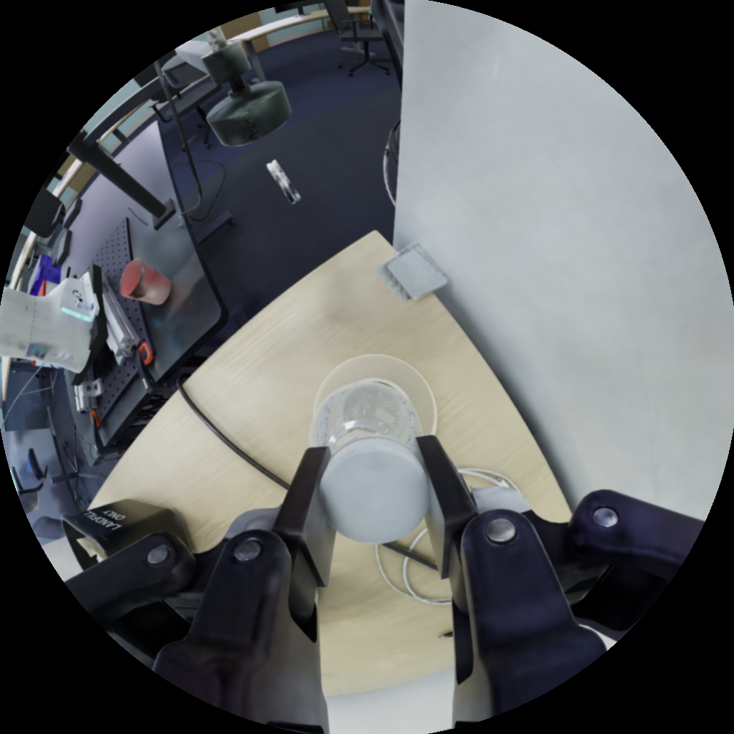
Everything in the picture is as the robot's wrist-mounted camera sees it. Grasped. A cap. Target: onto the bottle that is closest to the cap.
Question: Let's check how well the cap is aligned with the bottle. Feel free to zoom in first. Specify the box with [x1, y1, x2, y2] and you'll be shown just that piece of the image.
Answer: [300, 390, 470, 560]
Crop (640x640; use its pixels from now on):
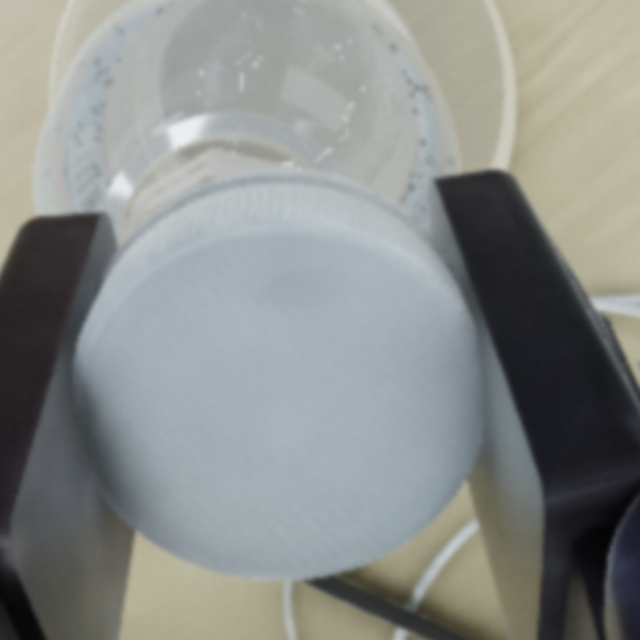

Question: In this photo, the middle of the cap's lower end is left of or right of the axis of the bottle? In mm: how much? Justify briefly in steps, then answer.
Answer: Leading end at (280, 350), bottle at (224, 269)
Gap along the axis ≈ 28.2 mm
Pushed straight on, it lands at (285, 250)
Its miss has a component of 56.9 px right
Scale that way ≈ 9.69 px/mm
Offset = 56.9 / 9.69 = 5.9 mm
Final answer: right, 5.9 mm

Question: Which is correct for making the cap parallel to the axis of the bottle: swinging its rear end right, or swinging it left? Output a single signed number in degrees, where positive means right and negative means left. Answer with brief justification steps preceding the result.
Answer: Leading end at (280, 350)
10 mm back along its center line: (279, 404)
If it were straight, that would be at (278, 404)
The difference has a component of 1.1 px right
At about 15.38 px/mm, that's 1.1 / 15.38 = 0.1 mm
Its rear end leans asin(0.1 / 10) = 1° that way, so its leading end points left
Final answer: -1

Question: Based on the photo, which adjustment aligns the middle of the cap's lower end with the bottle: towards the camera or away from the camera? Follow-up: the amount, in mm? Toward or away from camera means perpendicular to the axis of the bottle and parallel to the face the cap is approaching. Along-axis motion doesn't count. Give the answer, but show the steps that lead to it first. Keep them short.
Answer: Leading end at (280, 350), bottle at (224, 269)
Gap along the axis ≈ 28.2 mm
Pushed straight on, it lands at (285, 250)
Its miss has a component of 27.7 px towards the camera
Scale that way ≈ 9.1 px/mm
Offset = 27.7 / 9.1 = 3.0 mm
Final answer: away, 3.0 mm

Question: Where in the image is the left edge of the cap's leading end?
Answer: (92, 319)

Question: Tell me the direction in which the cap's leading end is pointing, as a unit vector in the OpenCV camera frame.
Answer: [0.04, 0.08, 1.00]

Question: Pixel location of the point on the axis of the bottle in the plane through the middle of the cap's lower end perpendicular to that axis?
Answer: (197, 374)
